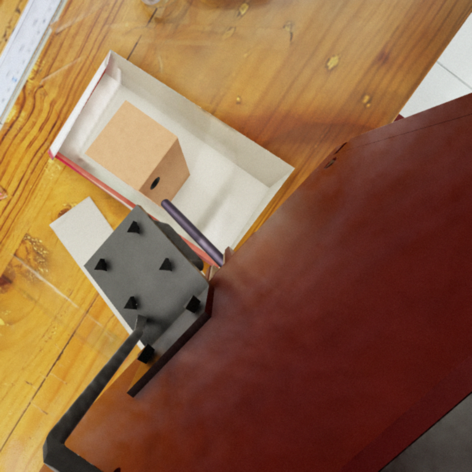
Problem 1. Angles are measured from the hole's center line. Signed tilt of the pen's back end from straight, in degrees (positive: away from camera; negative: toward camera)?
-14°
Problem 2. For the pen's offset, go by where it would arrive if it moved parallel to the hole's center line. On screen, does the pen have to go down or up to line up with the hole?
Up
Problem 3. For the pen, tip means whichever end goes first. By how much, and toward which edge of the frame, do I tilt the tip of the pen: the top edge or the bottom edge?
10° toward the bottom edge
